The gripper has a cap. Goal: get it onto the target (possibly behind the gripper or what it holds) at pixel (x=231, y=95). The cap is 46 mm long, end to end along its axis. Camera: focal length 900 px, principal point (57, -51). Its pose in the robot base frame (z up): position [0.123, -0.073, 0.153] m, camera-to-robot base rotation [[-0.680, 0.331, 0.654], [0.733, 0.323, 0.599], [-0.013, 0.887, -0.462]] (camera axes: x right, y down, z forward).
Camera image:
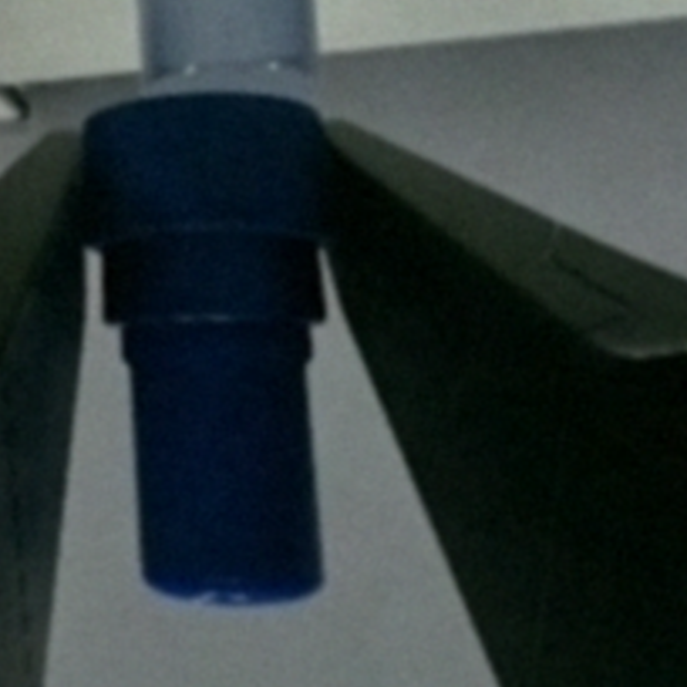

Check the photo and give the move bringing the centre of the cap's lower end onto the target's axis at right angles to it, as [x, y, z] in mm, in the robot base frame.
[-4.1, 1.1, 0.0]
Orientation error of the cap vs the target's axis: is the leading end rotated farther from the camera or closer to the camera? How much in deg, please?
closer, 2 degrees
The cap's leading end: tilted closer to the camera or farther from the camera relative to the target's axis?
closer
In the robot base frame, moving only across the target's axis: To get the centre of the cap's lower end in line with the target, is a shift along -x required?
yes
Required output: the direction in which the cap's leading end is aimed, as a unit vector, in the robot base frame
[-0.01, -0.03, -1.00]
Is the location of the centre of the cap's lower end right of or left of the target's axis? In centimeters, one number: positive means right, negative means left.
-0.40
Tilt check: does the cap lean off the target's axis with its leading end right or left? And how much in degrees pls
left, 1 degree
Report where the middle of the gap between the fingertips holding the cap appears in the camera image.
(177, 166)
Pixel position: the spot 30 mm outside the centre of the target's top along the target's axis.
(254, 380)
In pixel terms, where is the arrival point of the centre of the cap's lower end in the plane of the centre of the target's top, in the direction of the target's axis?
(197, 101)
